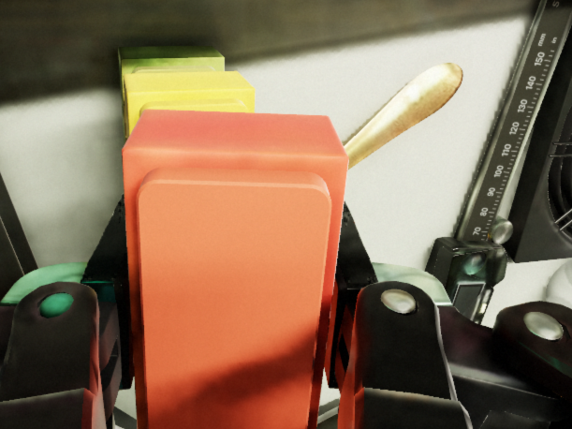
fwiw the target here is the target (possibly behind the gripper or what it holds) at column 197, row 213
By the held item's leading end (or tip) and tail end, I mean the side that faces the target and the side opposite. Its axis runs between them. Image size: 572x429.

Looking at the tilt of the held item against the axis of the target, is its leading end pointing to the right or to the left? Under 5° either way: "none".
Right
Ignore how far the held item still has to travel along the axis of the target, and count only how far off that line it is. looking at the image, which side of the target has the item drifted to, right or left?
right
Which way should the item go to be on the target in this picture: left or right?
left
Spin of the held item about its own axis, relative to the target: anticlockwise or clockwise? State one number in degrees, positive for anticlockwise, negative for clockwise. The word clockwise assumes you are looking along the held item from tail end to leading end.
-0.5
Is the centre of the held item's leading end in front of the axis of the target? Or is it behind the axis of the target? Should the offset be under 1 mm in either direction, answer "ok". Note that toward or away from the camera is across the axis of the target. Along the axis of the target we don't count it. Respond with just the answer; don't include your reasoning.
In front
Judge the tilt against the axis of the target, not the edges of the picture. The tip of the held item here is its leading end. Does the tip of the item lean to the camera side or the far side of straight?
It leans to the far side, by 4.1°.
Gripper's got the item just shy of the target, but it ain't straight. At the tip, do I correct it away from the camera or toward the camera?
Toward
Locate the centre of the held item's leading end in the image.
(232, 268)
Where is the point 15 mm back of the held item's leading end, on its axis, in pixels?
(230, 318)
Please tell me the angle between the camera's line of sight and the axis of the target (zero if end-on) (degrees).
29.1
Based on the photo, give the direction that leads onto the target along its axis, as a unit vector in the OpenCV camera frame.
[-0.27, -0.39, 0.88]
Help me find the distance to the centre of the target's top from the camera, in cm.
14.5 cm
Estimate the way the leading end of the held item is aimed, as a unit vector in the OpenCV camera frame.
[-0.03, -0.40, 0.92]
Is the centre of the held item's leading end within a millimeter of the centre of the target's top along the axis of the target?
No
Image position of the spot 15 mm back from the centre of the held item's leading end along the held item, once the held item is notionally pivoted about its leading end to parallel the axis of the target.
(251, 317)
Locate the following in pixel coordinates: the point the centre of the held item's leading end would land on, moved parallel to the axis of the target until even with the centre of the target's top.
(199, 185)
